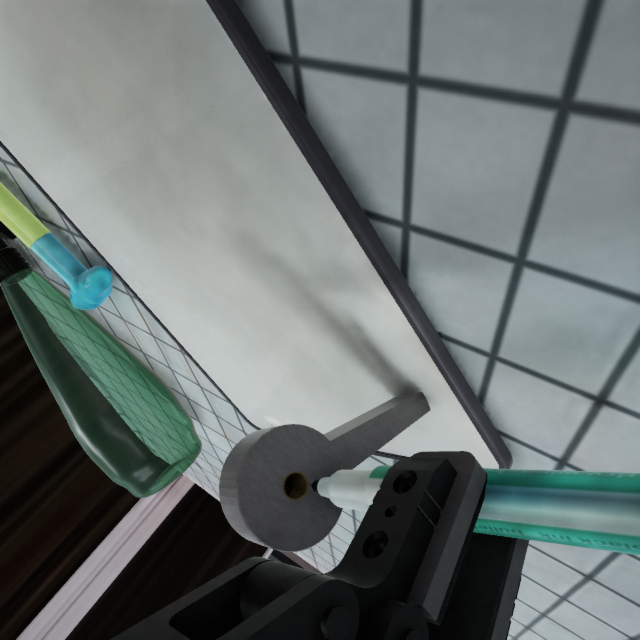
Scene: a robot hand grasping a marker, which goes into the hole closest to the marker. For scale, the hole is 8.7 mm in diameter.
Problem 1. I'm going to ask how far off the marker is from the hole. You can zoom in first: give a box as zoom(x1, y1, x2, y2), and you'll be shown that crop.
zoom(250, 440, 360, 550)
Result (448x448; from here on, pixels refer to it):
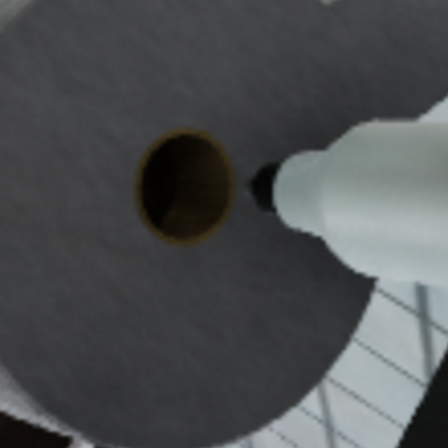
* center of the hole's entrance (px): (185, 186)
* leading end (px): (251, 186)
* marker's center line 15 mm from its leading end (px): (364, 196)
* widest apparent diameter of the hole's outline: 105 px
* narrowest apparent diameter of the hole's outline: 89 px
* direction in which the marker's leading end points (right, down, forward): [-0.63, 0.21, 0.75]
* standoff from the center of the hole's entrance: 1.8 mm
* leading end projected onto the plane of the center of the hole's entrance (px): (242, 186)
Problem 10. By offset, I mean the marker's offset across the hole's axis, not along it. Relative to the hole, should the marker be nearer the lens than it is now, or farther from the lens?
Nearer
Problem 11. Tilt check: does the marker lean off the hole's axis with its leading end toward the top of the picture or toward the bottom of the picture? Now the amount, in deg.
0°
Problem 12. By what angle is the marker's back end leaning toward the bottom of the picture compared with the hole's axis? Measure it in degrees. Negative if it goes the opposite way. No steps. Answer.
0
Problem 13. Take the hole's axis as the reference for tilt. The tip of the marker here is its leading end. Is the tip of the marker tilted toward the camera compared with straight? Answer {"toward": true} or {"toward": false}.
{"toward": true}
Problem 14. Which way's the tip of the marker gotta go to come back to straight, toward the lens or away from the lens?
Away
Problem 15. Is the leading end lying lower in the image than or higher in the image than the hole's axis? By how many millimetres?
higher, 0.4 mm
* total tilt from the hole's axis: 11°
